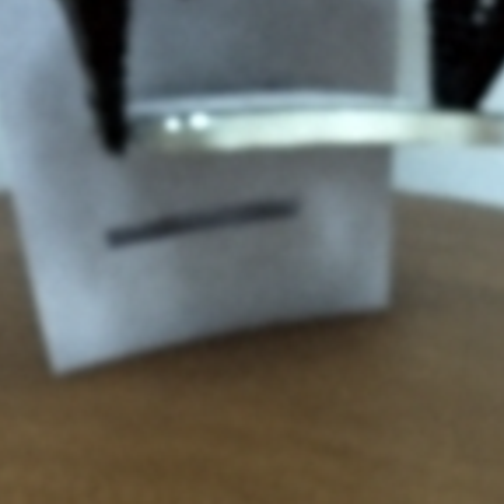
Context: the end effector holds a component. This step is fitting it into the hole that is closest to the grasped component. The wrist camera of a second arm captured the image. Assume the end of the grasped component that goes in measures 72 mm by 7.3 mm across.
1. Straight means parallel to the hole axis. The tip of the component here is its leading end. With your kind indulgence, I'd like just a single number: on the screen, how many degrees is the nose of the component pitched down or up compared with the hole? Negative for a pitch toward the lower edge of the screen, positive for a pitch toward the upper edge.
-6°
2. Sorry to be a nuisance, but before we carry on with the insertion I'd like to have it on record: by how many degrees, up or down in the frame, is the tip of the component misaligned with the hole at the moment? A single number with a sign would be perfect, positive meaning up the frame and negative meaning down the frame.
-6°
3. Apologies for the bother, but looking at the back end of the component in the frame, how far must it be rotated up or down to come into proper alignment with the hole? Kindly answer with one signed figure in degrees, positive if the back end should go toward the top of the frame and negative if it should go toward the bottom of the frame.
-6°
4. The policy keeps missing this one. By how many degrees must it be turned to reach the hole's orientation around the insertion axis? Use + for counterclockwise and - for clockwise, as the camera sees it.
3°
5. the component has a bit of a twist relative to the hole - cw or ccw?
cw
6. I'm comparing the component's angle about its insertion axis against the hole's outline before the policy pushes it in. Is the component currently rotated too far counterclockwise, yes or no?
No.
